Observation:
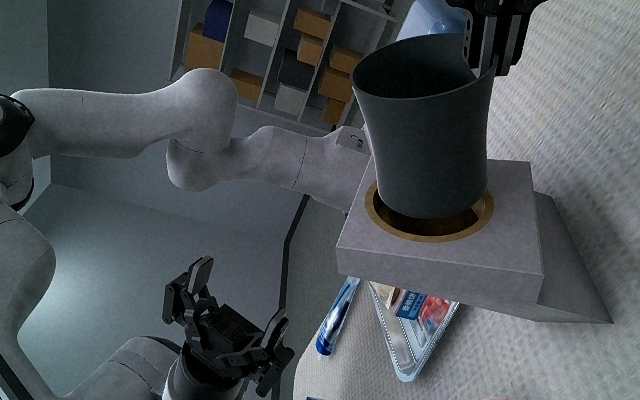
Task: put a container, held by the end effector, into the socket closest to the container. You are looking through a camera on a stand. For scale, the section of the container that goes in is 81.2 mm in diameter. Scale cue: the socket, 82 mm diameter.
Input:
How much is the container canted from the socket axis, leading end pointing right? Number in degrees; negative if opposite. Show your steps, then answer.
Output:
Leading end at [431, 183]
50 mm back along its center line: [426, 127]
If it were straight, that would be at [434, 124]
The difference has a component of 8.2 px left
At about 1.49 px/mm, that's 8.2 / 1.49 = 5.5 mm
Its back end leans asin(5.5 / 50) = 6° that way, so its leading end points right
Answer: +6

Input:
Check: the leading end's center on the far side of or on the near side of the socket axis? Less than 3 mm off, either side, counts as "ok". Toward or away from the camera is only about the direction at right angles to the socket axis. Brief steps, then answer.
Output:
Leading end at [431, 183], socket at [427, 199]
Gap along the axis ≈ 8.1 mm
Pushed straight in, it lands at [430, 191]
Its miss has a component of 8.1 px to the far side
Scale that way ≈ 0.79 px/mm
Offset = 8.1 / 0.79 = 10.3 mm
Answer: Far side

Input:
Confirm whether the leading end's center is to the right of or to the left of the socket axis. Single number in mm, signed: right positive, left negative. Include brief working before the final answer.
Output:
Leading end at [431, 183], socket at [427, 199]
Gap along the axis ≈ 8.1 mm
Pushed straight in, it lands at [430, 191]
Its miss has a component of 3.0 px right
Scale that way ≈ 1.34 px/mm
Offset = 3.0 / 1.34 = 2.2 mm
Answer: +2.2

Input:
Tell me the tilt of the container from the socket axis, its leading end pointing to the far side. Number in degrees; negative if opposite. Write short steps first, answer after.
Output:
If it were straight, the container would be seen about 54° from end-on
It's seen about 50° from end-on
Its back end leans 54 - 50 = 4° to the near side, so its leading end points to the far side
Answer: +4
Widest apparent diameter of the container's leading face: 109 px
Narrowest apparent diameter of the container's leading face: 67 px
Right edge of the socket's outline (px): [484, 202]
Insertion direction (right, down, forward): [0.11, 0.79, 0.60]
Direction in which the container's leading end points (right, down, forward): [0.23, 0.74, 0.63]
